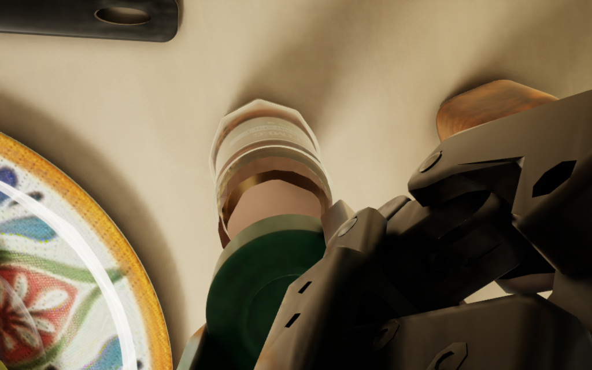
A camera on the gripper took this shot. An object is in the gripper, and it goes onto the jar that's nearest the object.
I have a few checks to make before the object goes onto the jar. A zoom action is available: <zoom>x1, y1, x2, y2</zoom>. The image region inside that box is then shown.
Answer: <zoom>140, 40, 470, 370</zoom>
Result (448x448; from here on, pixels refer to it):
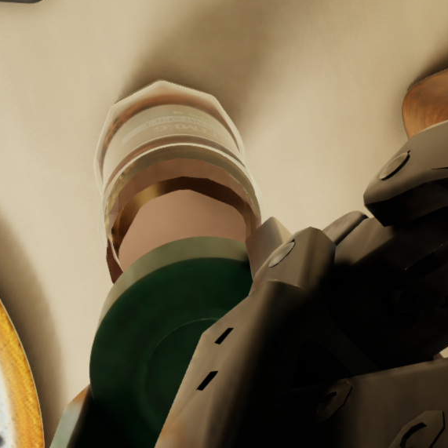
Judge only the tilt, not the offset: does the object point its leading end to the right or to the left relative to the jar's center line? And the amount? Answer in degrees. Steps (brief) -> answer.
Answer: Leading end at (203, 337)
10 mm back along its center line: (207, 359)
If it were straight, that would be at (208, 360)
The difference has a component of 0.9 px to the left
At about 5.58 px/mm, that's 0.9 / 5.58 = 0.2 mm
Its tail end leans asin(0.2 / 10) = 1° that way, so its leading end points to the right
Final answer: 1 degree right
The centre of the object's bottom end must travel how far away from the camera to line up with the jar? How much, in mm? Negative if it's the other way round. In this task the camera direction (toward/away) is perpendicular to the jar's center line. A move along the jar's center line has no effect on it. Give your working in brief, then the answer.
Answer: Leading end at (203, 337), jar at (185, 255)
Gap along the axis ≈ 33.0 mm
Pushed straight on, it lands at (192, 275)
Its miss has a component of 21.5 px further from the camera
Scale that way ≈ 4.22 px/mm
Offset = 21.5 / 4.22 = 5.1 mm
Final answer: -5.1
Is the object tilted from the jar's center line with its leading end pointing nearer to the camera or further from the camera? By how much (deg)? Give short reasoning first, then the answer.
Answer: If it were straight, the object would be seen about 25° from end-on
It's seen about 23° from end-on
Its tail end leans 25 - 23 = 2° nearer to the camera, so its leading end points further from the camera
Final answer: 2 degrees further
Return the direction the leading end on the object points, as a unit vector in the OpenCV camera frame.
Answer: [-0.06, -0.24, 0.97]
